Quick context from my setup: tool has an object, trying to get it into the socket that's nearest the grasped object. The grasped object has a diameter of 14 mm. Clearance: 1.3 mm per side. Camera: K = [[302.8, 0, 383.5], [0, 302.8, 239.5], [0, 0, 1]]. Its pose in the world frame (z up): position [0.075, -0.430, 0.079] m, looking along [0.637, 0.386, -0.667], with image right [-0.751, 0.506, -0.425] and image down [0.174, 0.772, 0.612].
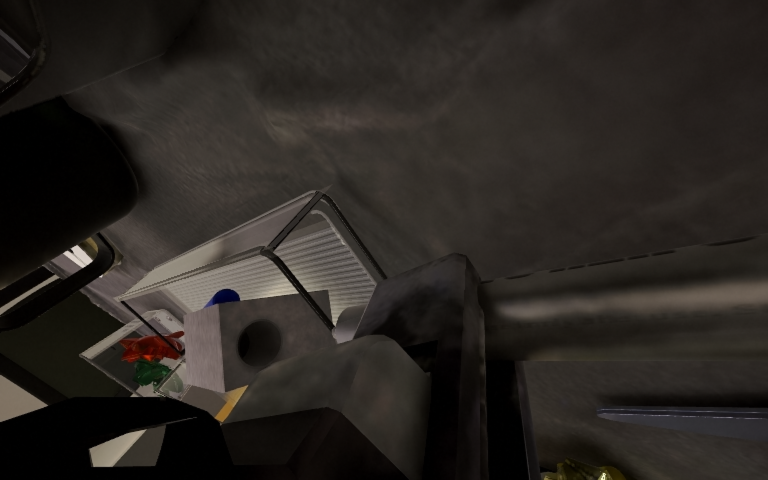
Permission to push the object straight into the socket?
No. Tilt the object's rear end 3° toward the camera, pivoting on its leading end. Shift the object 2 mm down in the image. Then guide it straight in.

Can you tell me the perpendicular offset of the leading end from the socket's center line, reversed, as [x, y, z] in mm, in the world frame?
[-0.2, 1.6, 0.7]

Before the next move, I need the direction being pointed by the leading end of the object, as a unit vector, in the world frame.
[1.00, 0.06, 0.04]

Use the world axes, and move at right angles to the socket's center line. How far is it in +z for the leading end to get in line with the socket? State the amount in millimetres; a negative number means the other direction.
1

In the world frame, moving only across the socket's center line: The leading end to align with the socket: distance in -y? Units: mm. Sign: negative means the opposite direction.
-2
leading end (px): (334, 332)
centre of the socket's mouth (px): (260, 343)
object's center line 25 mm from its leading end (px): (405, 326)
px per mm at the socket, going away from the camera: 2.6
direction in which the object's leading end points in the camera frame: [-0.73, 0.25, 0.63]
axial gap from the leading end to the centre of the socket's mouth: 50 mm
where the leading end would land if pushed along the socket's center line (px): (258, 339)
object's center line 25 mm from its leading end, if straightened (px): (401, 327)
